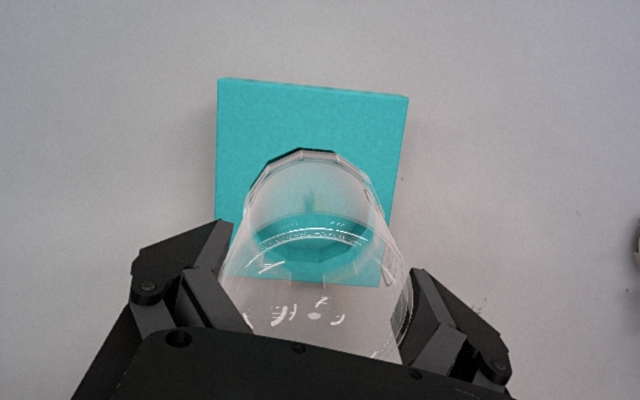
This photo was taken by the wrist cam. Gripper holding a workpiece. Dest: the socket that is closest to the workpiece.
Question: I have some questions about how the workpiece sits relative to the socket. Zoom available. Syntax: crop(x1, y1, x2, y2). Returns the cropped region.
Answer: crop(160, 90, 470, 400)
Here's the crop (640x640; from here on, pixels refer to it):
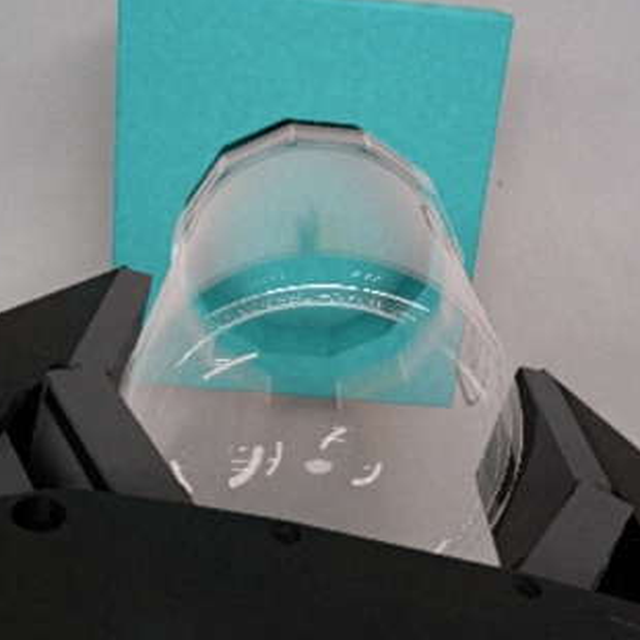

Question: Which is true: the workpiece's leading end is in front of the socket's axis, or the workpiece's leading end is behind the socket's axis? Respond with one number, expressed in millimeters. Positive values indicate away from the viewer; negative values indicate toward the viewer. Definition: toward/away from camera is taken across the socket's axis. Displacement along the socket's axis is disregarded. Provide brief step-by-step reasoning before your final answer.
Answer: Leading end at (315, 259), socket at (308, 243)
Gap along the axis ≈ 23.3 mm
Pushed straight in, it lands at (315, 233)
Its miss has a component of 10.6 px toward the viewer
Scale that way ≈ 3.14 px/mm
Offset = 10.6 / 3.14 = 3.4 mm
=> -3.4

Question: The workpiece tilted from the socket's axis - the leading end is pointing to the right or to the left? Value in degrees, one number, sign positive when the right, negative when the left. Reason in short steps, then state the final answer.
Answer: Leading end at (315, 259)
50 mm back along its center line: (317, 338)
If it were straight, that would be at (315, 338)
The difference has a component of 1.7 px to the right
At about 4.52 px/mm, that's 1.7 / 4.52 = 0.4 mm
Its back end leans asin(0.4 / 50) = 0° that way
=> 0

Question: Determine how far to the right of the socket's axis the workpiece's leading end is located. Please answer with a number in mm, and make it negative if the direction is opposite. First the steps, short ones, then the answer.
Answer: Leading end at (315, 259), socket at (308, 243)
Gap along the axis ≈ 23.3 mm
Pushed straight in, it lands at (315, 233)
Its miss has a component of 7.3 px to the right
Scale that way ≈ 3.32 px/mm
Offset = 7.3 / 3.32 = 2.2 mm
=> 2.2
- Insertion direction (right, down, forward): [-0.01, -0.31, 0.95]
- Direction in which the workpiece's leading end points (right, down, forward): [-0.02, -0.31, 0.95]
